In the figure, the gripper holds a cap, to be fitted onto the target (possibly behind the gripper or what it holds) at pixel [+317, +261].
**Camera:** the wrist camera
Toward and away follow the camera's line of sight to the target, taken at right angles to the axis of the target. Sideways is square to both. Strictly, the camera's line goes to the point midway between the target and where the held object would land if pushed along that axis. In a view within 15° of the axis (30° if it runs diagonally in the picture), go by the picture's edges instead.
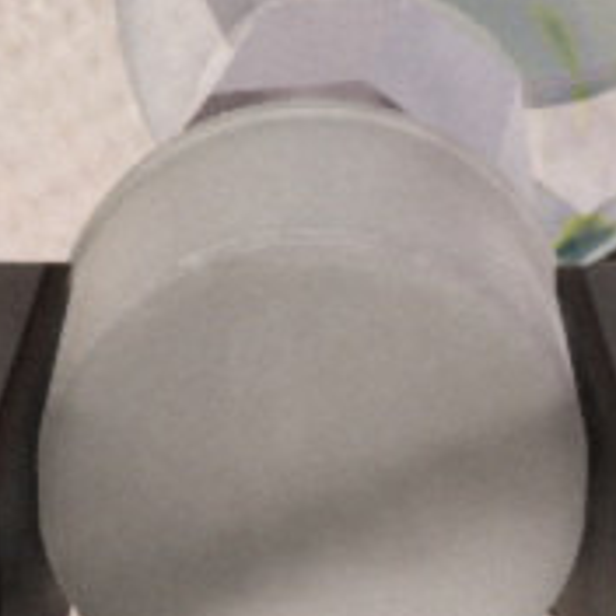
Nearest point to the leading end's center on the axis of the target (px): (304, 293)

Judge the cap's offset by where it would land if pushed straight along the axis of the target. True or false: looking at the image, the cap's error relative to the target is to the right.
True
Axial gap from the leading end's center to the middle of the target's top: 4.8 mm
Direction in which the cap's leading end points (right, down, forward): [-0.02, -0.30, 0.95]
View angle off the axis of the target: 27.9°

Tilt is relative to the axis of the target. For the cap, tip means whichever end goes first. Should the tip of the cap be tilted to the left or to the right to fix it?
The tip should be tilted to the right.

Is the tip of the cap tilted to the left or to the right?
The tip is tilted to the left.

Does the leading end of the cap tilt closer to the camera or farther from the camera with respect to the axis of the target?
Farther

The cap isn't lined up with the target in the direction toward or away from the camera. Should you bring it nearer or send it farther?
Nearer

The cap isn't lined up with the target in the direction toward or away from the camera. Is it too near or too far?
Too far
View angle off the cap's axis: 24.2°
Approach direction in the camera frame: [0.16, -0.35, 0.92]
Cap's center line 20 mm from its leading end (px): (313, 485)
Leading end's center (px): (313, 342)
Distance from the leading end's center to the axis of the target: 3.6 mm
